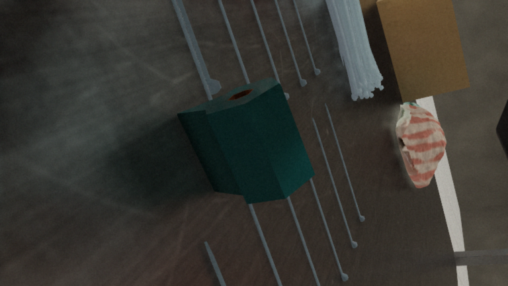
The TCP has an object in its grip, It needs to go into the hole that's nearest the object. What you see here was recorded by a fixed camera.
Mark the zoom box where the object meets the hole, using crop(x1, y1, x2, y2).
crop(130, 10, 260, 140)
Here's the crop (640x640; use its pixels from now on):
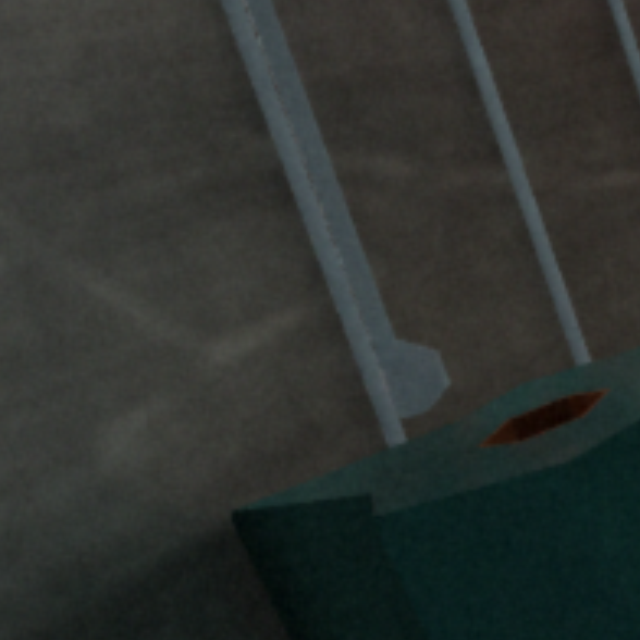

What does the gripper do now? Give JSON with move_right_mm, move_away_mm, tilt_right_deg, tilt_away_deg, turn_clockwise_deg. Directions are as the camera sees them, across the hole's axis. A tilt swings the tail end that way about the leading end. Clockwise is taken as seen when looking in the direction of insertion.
{"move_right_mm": 7.8, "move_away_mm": -2.5, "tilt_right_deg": -4, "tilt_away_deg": 2, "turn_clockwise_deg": 0}
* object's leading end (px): x=426, y=409
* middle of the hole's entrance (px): x=543, y=418
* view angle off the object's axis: 78 degrees
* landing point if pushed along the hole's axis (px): x=445, y=453
